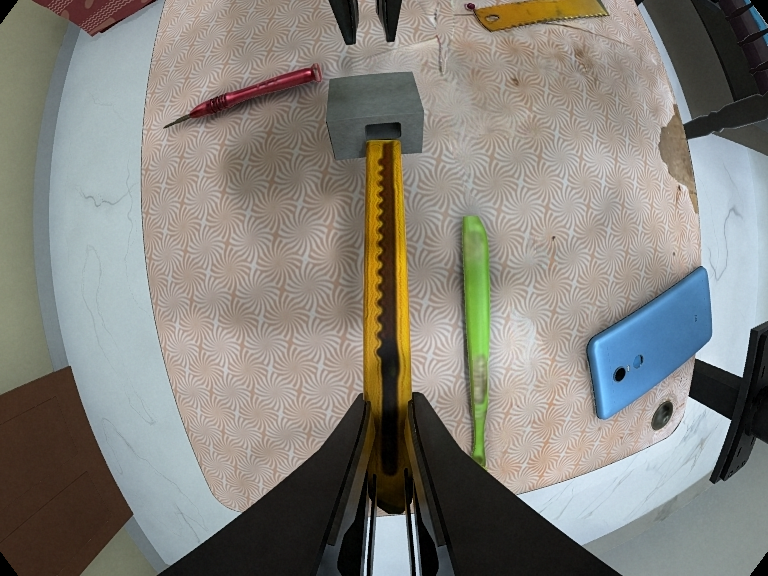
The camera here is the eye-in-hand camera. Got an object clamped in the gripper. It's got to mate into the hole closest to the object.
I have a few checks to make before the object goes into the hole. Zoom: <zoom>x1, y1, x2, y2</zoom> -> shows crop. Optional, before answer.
<zoom>300, 70, 480, 250</zoom>
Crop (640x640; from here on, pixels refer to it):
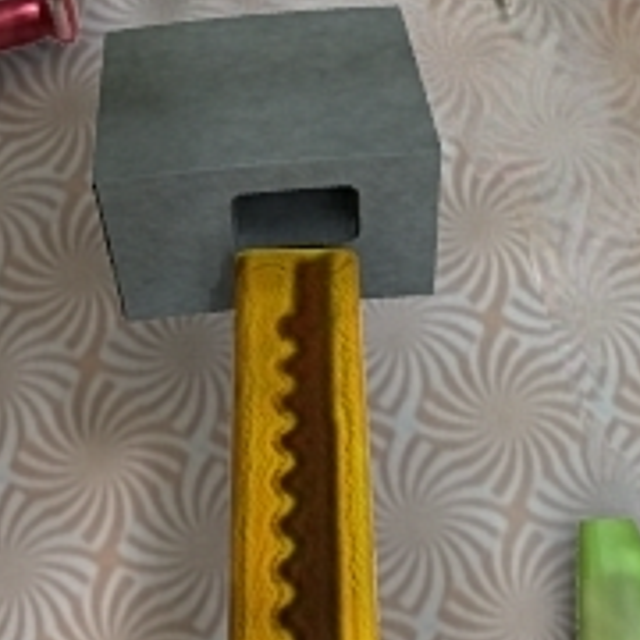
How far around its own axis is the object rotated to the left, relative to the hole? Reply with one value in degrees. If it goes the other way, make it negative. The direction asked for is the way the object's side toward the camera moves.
-2.3
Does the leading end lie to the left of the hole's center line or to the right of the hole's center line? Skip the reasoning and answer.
Left
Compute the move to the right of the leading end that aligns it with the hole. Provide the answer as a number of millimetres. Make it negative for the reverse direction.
0.6
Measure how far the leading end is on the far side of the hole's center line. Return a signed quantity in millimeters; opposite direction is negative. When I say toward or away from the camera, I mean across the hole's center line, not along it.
5.3
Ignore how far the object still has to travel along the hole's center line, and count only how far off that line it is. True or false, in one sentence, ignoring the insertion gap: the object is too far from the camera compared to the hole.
True, it is too far from the camera.
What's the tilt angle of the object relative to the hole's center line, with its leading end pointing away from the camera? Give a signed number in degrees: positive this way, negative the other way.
-3.0
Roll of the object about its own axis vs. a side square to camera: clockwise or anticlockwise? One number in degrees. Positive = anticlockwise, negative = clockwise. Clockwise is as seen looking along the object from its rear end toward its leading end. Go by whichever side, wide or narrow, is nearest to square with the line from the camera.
-0.2
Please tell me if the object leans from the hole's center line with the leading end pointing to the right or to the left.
Right
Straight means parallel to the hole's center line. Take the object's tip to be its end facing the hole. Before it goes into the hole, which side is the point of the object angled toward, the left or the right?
It's angled toward the right.
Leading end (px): [296, 267]
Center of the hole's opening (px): [296, 218]
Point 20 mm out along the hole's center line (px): [310, 338]
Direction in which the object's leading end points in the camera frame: [-0.01, -0.94, 0.34]
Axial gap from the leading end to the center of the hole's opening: 2.7 mm
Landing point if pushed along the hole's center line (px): [294, 252]
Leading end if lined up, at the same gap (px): [297, 232]
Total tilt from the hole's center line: 4.8°
